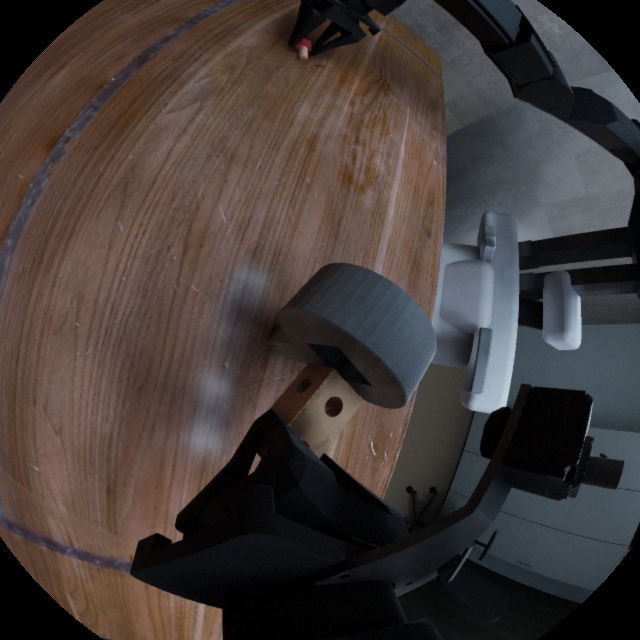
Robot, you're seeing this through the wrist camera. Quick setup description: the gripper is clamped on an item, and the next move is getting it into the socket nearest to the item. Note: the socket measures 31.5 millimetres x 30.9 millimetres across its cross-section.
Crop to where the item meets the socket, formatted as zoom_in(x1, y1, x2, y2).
zoom_in(270, 320, 410, 460)
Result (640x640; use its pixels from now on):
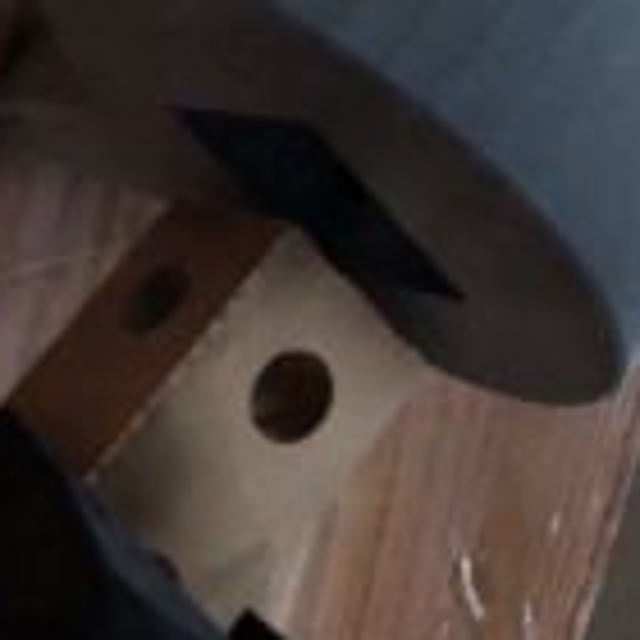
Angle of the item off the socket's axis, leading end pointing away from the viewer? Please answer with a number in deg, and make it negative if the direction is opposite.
1
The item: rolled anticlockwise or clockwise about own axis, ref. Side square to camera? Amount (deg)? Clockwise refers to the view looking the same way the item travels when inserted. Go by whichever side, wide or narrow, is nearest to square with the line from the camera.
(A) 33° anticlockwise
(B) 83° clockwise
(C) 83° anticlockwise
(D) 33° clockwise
D
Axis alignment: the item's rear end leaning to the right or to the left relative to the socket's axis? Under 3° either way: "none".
none
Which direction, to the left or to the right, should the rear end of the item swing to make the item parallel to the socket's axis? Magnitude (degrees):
0°
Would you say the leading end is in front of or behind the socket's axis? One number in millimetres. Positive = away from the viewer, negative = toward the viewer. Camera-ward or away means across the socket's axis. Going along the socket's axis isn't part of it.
21.6
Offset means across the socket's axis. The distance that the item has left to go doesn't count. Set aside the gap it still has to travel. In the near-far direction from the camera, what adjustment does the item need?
Move it nearer the camera.
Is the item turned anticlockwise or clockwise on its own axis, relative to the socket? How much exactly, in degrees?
Anticlockwise, 1°
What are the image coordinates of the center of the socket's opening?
(310, 201)
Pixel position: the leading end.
(299, 278)
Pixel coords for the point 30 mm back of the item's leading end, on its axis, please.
(157, 457)
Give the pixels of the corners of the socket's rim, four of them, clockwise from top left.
(162, 103), (308, 122), (471, 305), (312, 260)
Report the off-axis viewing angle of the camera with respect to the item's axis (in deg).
76°
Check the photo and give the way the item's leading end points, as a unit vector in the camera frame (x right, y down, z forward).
[0.61, -0.70, 0.38]
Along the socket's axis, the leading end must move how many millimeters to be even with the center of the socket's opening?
3.0 mm
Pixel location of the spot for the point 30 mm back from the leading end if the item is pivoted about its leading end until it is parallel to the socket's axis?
(158, 458)
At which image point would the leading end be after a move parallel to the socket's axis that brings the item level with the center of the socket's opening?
(312, 260)
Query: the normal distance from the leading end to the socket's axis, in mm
22.1 mm
